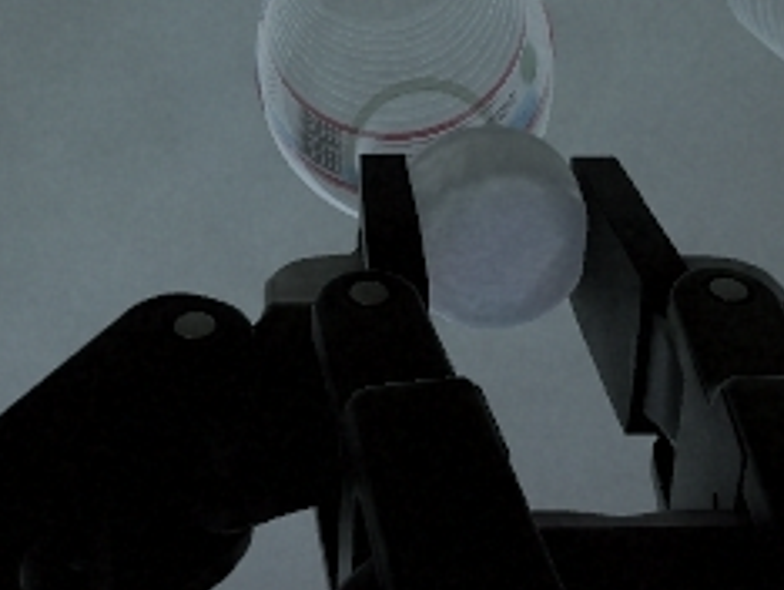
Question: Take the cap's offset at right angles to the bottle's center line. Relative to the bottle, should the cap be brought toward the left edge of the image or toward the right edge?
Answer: It should be brought toward the left edge.
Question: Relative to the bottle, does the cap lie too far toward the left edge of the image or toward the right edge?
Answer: It lies too far toward the right edge.
